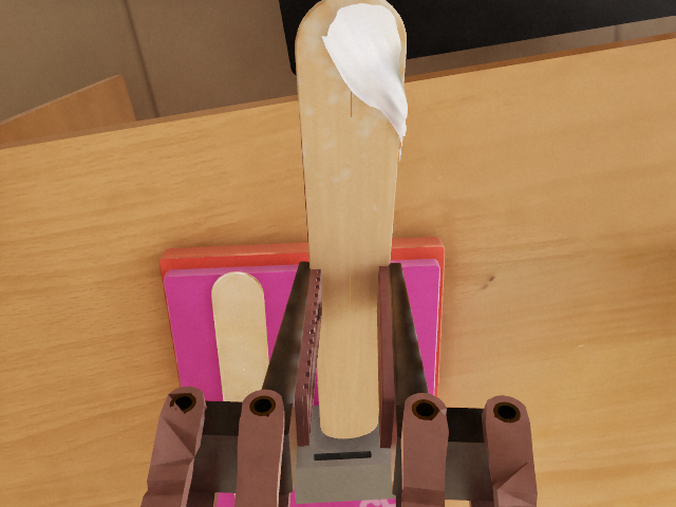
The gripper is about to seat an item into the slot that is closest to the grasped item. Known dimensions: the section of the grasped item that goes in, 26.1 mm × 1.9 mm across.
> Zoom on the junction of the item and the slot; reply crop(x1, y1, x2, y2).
crop(220, 267, 460, 507)
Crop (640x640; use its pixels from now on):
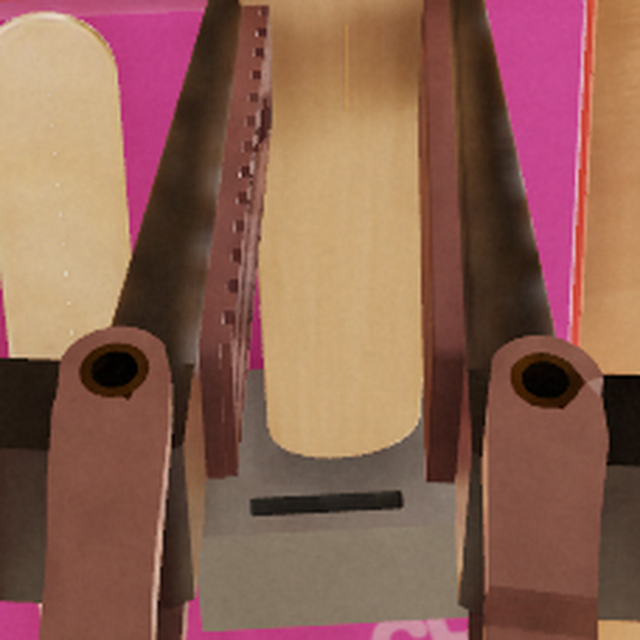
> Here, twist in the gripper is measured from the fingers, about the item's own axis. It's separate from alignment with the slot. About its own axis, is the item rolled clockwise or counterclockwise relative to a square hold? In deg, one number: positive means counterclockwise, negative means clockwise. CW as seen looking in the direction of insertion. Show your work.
Across its leading end, its midline runs from (309, 456) to (377, 450)
Square in the fingers, that would run from (308, 452) to (378, 454)
So it's rolled about 8° counterclockwise
Answer: +8
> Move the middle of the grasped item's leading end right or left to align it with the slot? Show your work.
Leading end at (343, 453), slot at (326, 503)
Gap along the axis ≈ 13.9 mm
Pushed straight in, it lands at (343, 494)
Its miss has a component of 16.4 px right
Scale that way ≈ 5.51 px/mm
Offset = 16.4 / 5.51 = 3.0 mm
Answer: left
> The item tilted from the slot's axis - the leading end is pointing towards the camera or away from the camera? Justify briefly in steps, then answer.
If it were straight, the item would be seen about 31° from end-on
It's seen about 26° from end-on
Its tail end leans 31 - 26 = 5° towards the camera, so its leading end points away from the camera
Answer: away
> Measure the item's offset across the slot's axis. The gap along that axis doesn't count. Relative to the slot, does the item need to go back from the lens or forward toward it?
Forward toward the lens, 1.8 mm.
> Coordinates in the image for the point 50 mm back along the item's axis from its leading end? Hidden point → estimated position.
(346, 300)
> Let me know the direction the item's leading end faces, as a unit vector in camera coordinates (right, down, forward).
[0.00, 0.69, 0.72]
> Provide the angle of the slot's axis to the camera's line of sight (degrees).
29 degrees
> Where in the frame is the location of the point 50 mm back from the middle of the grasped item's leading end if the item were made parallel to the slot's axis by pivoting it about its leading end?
(345, 278)
